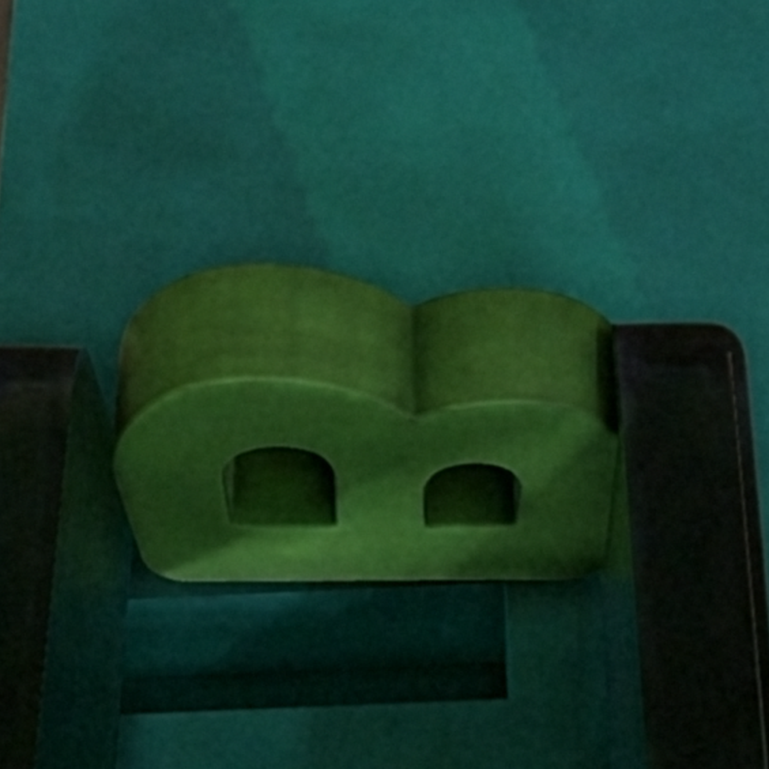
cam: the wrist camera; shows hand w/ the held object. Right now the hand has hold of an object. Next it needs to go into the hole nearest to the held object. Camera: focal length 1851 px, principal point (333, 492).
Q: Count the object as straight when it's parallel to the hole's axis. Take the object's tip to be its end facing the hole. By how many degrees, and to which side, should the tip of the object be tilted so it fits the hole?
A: 3.6° to the right
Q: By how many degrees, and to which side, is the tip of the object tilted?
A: 3.6° to the left
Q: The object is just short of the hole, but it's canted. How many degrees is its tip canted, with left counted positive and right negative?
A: +3.6°
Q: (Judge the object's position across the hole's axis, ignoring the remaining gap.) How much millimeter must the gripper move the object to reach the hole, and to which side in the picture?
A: 7.8 mm to the left
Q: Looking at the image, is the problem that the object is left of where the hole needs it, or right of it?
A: It's right of it.
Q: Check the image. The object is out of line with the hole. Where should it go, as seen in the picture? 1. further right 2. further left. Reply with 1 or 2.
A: 2
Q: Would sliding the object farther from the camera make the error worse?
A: Yes
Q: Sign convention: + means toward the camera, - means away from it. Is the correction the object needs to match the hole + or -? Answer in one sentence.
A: The correction is +.
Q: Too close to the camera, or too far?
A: Too far.
